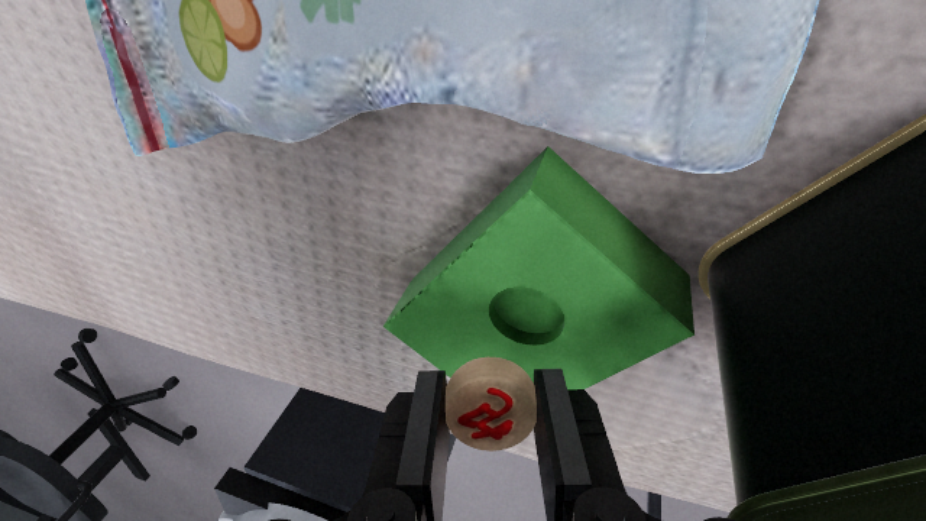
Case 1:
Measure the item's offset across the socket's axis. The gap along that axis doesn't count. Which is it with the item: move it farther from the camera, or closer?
Move it farther from the camera, 5 mm.
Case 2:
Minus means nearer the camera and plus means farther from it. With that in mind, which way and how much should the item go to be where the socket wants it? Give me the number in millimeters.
+5 mm
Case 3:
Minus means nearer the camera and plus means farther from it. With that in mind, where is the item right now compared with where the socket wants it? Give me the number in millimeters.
-5 mm
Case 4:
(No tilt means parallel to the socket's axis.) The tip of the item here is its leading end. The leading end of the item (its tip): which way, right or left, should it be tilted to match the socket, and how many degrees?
Right, 12.3°
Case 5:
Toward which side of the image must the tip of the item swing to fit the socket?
Right
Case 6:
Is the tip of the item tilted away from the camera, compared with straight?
Yes
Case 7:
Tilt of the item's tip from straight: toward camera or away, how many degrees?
Away, 17.7°
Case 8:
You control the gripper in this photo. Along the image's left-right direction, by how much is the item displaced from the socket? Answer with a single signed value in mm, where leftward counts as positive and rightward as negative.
+3 mm
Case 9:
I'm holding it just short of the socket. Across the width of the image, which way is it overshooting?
To the left.
